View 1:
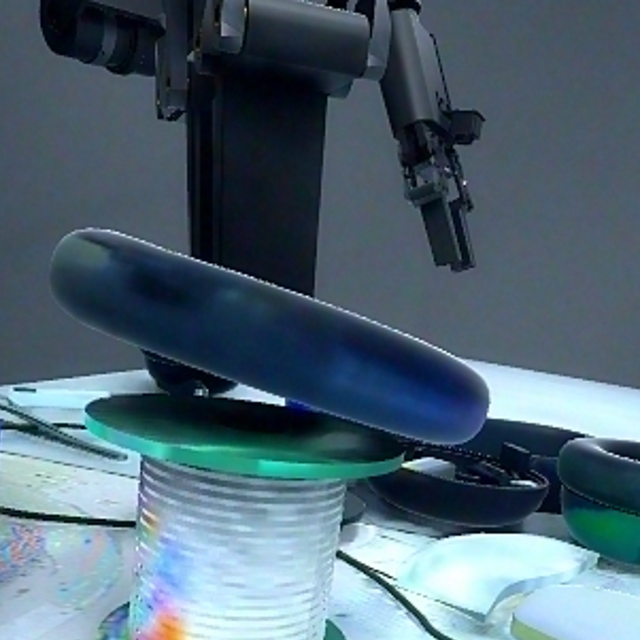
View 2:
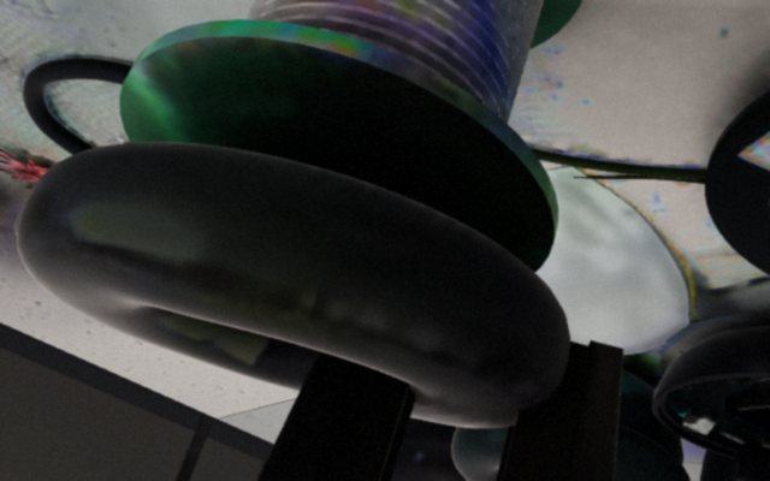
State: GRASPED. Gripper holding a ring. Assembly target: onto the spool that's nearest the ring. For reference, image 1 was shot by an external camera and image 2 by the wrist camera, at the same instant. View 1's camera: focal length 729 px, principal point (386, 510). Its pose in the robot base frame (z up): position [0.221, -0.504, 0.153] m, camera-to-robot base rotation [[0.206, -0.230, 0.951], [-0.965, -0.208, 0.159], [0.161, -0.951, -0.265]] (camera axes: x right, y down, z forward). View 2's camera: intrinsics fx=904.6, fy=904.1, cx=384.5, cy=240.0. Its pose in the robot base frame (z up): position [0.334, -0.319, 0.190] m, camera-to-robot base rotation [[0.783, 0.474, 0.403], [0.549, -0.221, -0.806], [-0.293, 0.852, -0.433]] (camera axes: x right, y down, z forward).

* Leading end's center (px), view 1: (269, 385)
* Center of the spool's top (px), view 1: (252, 424)
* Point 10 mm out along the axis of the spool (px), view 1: (257, 382)
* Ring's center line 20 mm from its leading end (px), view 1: (295, 302)
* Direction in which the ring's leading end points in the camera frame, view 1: [-0.33, 0.93, 0.16]
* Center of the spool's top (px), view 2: (332, 191)
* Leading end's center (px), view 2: (311, 248)
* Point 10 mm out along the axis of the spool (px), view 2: (312, 243)
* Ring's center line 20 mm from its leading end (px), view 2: (275, 366)
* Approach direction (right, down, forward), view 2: [0.29, -0.85, 0.43]
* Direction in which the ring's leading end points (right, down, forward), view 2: [0.26, -0.93, 0.25]
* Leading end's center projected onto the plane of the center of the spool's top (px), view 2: (330, 199)
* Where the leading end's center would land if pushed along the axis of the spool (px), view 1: (264, 425)
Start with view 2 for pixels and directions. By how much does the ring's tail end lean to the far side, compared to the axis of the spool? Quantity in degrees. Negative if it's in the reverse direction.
11
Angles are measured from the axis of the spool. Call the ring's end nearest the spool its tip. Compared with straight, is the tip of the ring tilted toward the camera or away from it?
The tip is tilted 11° toward the camera.
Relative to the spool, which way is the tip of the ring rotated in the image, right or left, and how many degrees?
Left, 4 degrees
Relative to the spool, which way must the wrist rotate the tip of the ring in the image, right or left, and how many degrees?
Right, 4 degrees
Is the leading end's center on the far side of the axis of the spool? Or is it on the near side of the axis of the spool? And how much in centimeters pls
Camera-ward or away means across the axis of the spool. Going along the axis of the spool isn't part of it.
Far side, 0.29 cm
